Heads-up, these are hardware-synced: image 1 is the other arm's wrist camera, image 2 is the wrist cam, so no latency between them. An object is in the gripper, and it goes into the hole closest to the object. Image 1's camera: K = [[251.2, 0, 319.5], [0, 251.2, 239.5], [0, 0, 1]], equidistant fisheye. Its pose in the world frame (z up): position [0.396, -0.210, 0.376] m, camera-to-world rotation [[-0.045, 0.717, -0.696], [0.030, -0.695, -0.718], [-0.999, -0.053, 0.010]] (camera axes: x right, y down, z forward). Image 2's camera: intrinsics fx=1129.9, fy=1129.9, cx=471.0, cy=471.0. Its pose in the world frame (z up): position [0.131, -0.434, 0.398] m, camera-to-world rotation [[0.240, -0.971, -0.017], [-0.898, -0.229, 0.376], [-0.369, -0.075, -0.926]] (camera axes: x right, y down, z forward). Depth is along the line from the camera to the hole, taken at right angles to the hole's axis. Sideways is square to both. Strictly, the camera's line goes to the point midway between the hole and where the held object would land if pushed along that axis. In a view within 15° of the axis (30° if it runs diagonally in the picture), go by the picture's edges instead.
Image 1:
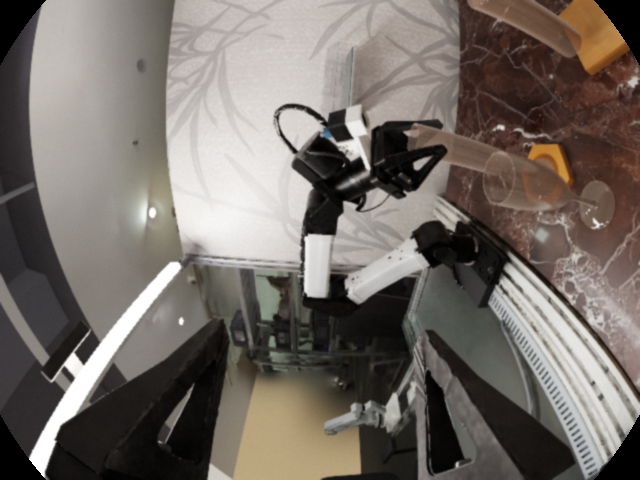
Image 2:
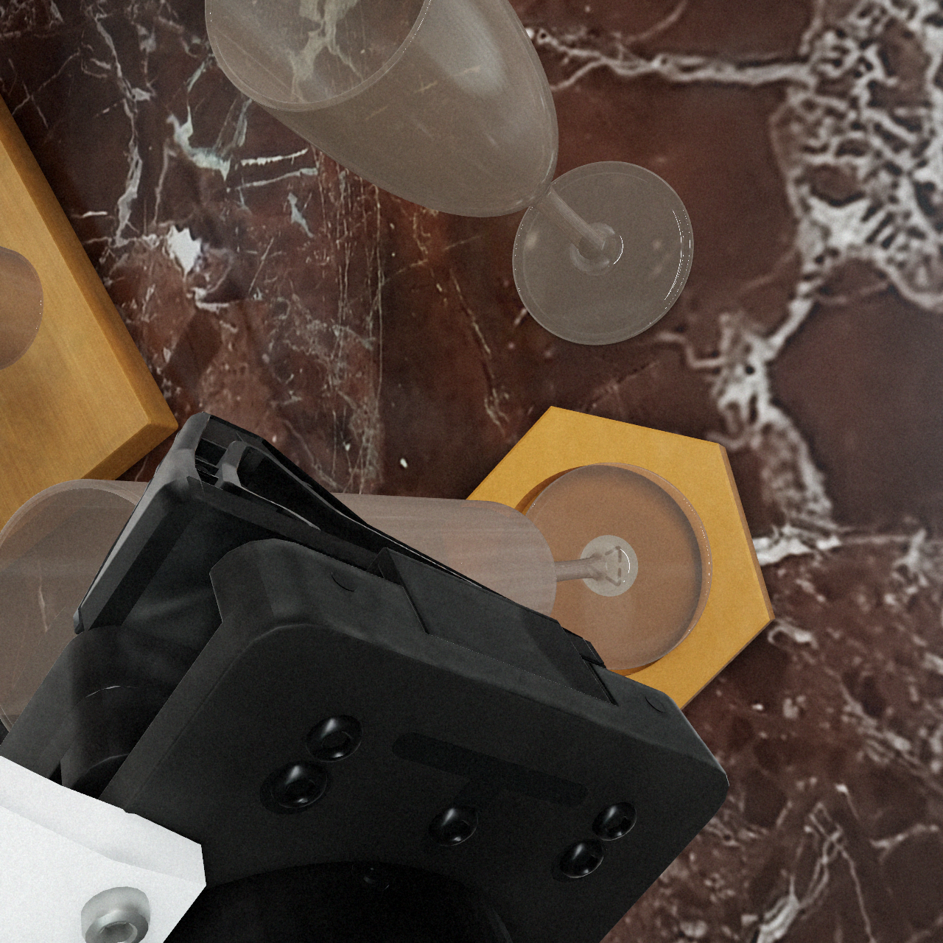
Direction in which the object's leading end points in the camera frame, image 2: [0.43, 0.04, 0.90]
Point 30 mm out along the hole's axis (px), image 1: [532, 171]

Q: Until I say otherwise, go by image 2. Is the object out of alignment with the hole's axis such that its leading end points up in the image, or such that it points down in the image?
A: Up

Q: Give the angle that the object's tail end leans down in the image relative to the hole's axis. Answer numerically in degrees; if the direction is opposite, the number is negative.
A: +2
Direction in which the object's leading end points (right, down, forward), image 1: [0.99, 0.13, -0.01]

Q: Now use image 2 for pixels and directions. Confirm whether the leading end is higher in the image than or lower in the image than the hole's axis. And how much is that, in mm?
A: 2.1 mm higher

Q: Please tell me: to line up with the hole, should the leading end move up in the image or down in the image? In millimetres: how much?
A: 2.1 mm down
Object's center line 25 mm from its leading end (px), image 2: [585, 568]
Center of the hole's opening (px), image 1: [542, 174]
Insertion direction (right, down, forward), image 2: [0.37, 0.08, 0.93]

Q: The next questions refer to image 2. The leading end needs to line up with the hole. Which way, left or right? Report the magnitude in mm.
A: 7.0 mm left

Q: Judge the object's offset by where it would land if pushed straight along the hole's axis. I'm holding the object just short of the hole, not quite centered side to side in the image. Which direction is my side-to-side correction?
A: Leftward.
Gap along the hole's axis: 5.5 mm
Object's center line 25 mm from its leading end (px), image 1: [531, 174]
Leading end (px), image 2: [610, 565]
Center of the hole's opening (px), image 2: [594, 571]
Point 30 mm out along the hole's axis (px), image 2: [570, 572]
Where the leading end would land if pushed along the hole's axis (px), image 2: [614, 565]
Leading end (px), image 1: [540, 178]
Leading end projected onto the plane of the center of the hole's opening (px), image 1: [542, 179]
